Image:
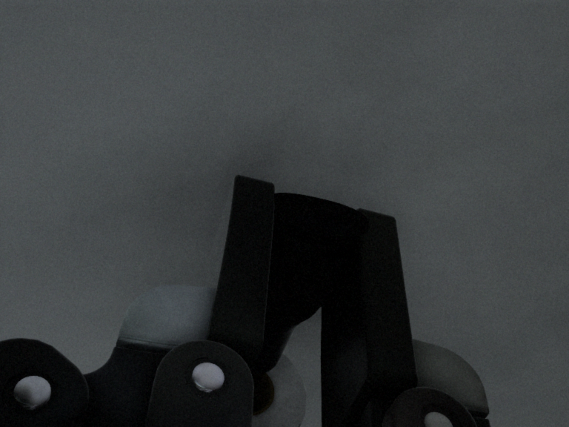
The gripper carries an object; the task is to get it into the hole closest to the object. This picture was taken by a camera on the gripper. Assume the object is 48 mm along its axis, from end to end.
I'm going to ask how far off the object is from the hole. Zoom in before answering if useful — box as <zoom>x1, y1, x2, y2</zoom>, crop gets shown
<zoom>80, 127, 380, 427</zoom>
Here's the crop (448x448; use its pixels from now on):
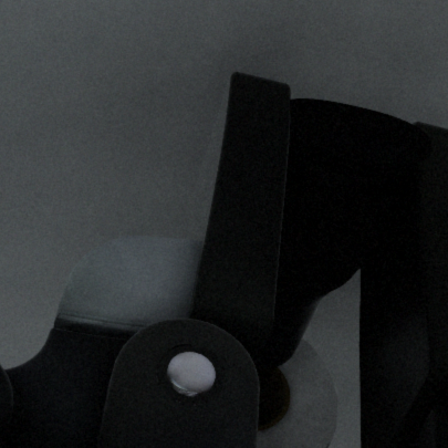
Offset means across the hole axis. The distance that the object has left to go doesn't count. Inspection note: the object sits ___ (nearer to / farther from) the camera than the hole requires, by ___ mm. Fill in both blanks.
Farther from, 2.3 mm
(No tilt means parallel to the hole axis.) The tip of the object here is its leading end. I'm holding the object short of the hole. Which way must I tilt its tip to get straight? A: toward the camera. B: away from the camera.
A
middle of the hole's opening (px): (245, 389)
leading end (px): (261, 336)
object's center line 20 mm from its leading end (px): (295, 262)
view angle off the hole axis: 36 deg
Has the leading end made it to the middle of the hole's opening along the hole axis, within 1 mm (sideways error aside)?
no
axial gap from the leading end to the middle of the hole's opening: 10.2 mm
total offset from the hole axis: 2.6 mm
